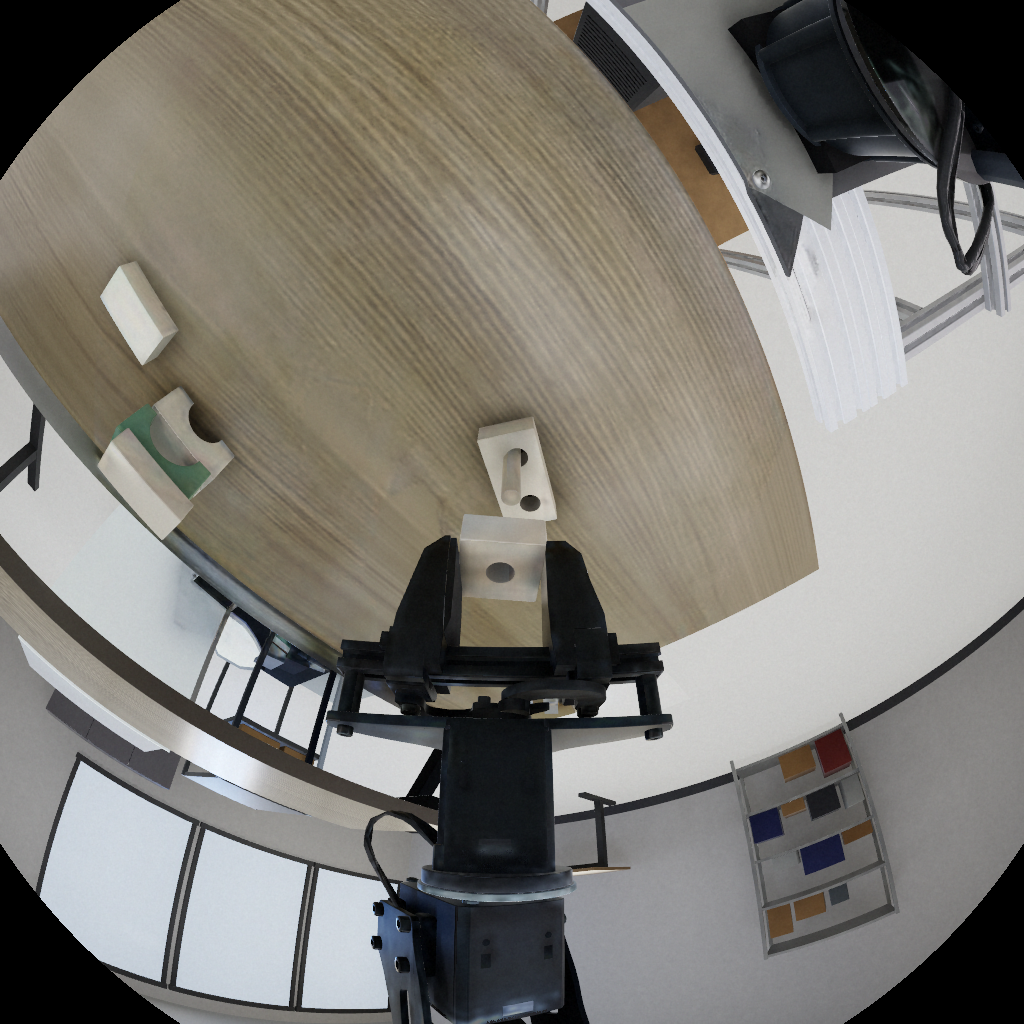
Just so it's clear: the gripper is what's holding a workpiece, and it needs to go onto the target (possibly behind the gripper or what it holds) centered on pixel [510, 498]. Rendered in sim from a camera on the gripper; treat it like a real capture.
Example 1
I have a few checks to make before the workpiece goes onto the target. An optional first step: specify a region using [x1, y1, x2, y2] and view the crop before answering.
[430, 440, 590, 600]
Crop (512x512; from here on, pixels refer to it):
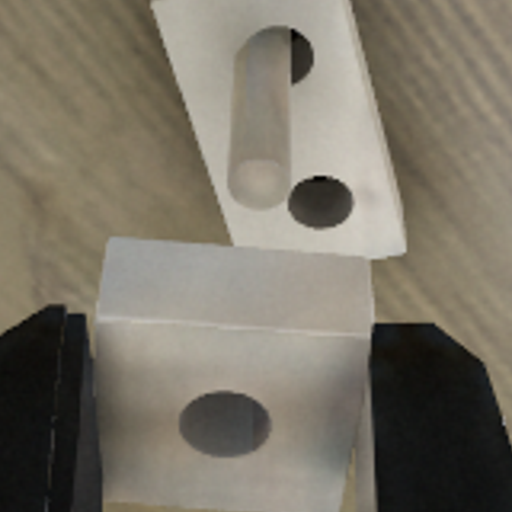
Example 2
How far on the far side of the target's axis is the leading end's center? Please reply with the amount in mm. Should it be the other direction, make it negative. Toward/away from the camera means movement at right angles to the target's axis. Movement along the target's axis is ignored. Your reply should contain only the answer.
0
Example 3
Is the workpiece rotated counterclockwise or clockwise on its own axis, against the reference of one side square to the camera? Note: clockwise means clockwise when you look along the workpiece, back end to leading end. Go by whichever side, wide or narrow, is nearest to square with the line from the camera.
clockwise
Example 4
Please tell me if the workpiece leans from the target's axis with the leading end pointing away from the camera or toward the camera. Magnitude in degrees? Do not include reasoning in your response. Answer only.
away, 2 degrees
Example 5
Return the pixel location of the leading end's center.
(228, 340)
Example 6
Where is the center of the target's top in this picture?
(258, 186)
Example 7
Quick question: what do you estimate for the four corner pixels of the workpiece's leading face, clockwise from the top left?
(107, 233), (369, 253), (336, 433), (102, 416)
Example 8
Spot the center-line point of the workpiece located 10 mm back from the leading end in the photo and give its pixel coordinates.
(227, 396)
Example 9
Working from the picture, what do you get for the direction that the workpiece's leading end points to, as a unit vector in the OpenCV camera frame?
[0.00, -0.59, 0.81]
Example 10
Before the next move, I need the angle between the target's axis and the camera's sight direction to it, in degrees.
36 degrees
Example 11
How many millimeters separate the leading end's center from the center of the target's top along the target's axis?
32 mm
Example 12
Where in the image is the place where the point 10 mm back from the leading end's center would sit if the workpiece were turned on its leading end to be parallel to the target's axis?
(226, 398)
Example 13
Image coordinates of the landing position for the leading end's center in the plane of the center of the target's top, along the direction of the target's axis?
(236, 184)
